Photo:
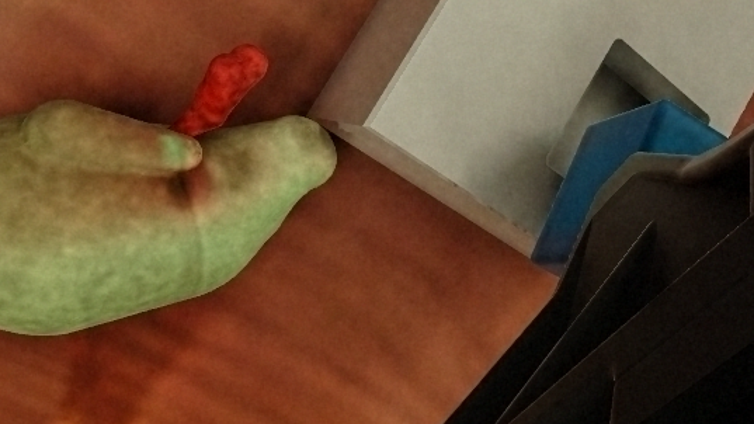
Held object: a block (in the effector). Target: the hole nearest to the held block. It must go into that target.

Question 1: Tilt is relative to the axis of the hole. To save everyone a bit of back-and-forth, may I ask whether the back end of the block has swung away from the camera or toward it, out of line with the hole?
Toward
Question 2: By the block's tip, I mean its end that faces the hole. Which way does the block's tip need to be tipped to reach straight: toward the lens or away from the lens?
Toward the lens, by 7°.
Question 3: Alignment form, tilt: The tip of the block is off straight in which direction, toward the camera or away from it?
The tip is off straight by 7° away from the camera.
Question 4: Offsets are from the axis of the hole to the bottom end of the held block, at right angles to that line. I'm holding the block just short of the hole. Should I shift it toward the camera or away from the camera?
I should shift it away from the camera.
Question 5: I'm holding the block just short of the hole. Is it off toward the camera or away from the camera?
It's off toward the camera.
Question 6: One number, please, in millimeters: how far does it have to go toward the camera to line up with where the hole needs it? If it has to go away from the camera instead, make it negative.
-7.6 mm
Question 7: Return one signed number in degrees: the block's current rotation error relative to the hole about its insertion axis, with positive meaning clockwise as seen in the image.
-4
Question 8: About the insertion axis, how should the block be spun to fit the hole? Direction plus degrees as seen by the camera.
CW 4°
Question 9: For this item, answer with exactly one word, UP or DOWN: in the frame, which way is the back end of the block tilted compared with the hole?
UP
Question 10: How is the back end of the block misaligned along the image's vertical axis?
Tilted up
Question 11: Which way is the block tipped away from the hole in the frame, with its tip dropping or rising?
dropping
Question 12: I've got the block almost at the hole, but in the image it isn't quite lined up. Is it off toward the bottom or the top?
bottom
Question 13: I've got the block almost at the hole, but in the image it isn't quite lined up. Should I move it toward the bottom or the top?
top
